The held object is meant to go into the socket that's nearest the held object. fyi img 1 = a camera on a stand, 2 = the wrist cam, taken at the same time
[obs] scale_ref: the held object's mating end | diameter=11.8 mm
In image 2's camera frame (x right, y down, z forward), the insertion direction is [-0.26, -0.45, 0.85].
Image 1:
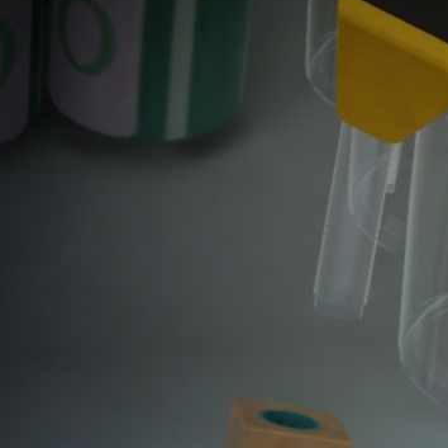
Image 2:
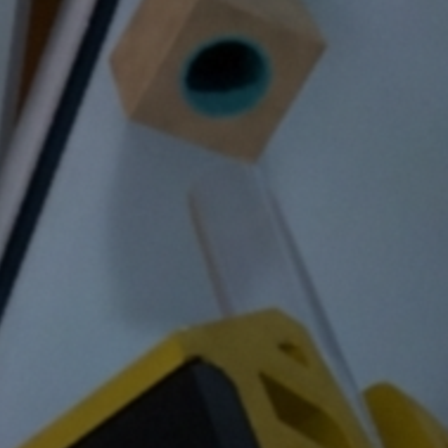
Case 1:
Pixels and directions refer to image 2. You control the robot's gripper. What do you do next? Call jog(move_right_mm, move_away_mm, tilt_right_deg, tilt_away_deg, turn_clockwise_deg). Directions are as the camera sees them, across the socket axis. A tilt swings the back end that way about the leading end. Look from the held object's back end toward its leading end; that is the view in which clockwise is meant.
jog(6.1, -0.7, 0, 4, 0)
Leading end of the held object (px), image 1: (337, 311)
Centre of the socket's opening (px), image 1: (289, 419)
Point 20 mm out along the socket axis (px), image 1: (307, 333)
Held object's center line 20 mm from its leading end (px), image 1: (352, 224)
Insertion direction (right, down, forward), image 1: [-0.20, 0.96, 0.18]
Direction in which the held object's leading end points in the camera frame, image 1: [-0.17, 0.96, 0.24]
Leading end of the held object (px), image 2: (227, 190)
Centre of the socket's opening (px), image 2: (226, 77)
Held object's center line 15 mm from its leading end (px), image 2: (248, 247)
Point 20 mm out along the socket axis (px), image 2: (255, 144)
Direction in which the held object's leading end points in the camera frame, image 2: [-0.23, -0.40, 0.89]
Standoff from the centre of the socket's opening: 26.6 mm
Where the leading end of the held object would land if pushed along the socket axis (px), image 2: (190, 96)
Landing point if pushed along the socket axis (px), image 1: (314, 427)
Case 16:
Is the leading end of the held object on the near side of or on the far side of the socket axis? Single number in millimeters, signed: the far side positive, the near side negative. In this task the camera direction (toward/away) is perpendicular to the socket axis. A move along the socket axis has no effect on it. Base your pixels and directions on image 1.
-2.5
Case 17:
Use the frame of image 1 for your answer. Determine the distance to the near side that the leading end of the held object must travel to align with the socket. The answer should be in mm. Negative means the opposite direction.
-2.5
